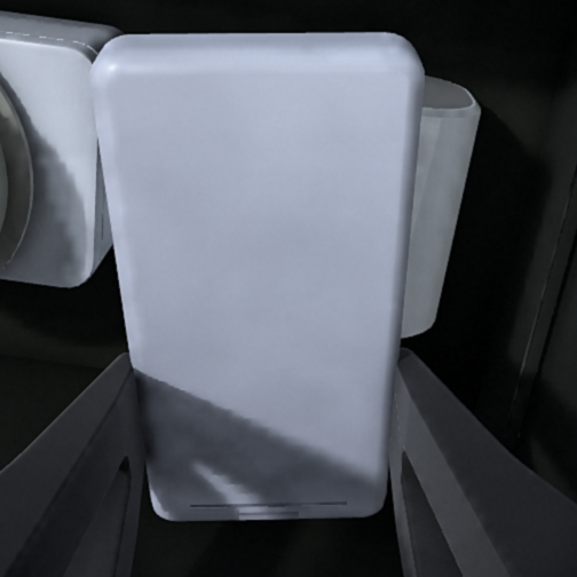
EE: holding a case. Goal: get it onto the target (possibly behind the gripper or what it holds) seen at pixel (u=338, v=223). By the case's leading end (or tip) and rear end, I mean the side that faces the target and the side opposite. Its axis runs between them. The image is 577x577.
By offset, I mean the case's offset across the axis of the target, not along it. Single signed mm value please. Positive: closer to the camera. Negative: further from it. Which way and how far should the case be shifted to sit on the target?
6.6
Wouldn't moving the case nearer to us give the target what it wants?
Yes
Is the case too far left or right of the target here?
left
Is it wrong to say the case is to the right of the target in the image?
Yes
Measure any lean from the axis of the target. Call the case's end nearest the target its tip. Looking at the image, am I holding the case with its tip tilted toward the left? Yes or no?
Yes
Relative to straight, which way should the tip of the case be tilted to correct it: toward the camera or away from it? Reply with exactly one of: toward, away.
away
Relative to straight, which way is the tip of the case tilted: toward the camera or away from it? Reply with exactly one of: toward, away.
toward
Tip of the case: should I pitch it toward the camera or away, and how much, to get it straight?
Away, 9.2°
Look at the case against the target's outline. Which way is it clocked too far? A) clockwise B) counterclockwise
B
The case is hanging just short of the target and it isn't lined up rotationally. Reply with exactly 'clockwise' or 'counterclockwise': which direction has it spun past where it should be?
counterclockwise
